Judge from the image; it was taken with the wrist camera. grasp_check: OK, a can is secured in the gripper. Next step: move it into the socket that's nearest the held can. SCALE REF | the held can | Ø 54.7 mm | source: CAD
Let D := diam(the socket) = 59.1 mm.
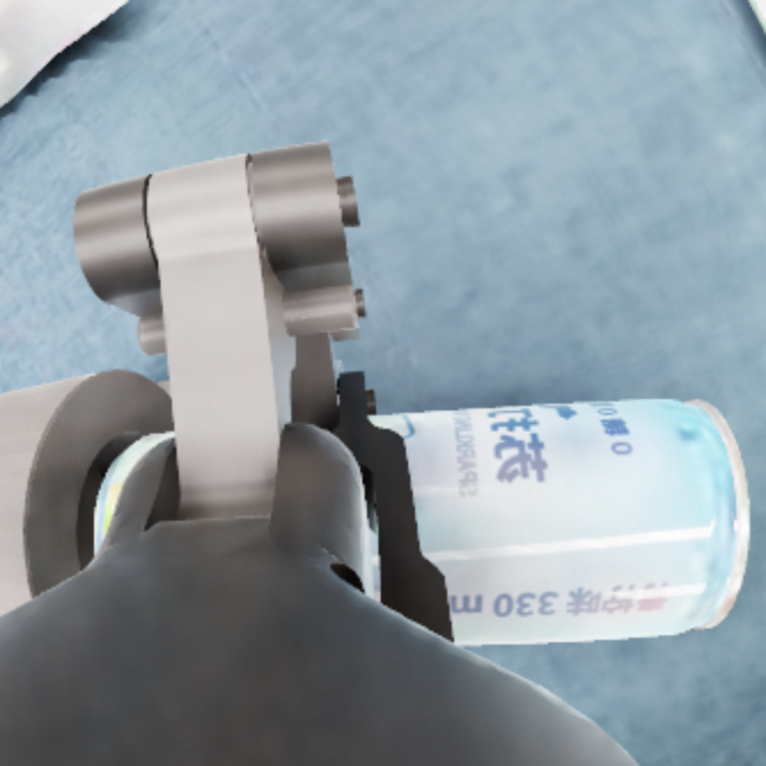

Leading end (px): (140, 535)

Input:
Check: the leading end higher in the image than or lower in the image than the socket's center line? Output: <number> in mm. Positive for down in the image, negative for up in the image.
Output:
0.1
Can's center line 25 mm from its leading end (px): (225, 534)
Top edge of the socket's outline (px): (141, 432)

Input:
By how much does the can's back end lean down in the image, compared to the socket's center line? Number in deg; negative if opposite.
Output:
0.8
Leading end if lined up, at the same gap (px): (150, 534)

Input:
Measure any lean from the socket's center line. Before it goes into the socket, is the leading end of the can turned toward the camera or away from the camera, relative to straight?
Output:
toward
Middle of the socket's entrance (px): (143, 534)
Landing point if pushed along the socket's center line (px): (133, 535)
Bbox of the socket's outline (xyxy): [76, 431, 193, 638]

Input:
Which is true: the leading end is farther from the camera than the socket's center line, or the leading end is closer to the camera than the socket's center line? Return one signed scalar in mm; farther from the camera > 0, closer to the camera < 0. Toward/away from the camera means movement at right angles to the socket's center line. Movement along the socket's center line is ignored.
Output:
-5.1

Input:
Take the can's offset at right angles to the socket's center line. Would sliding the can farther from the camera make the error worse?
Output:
No
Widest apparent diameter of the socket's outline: 207 px
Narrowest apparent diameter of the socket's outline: 117 px
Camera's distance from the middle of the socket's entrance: 17.3 cm
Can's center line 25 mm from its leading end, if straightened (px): (221, 532)
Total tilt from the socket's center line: 5.1 degrees
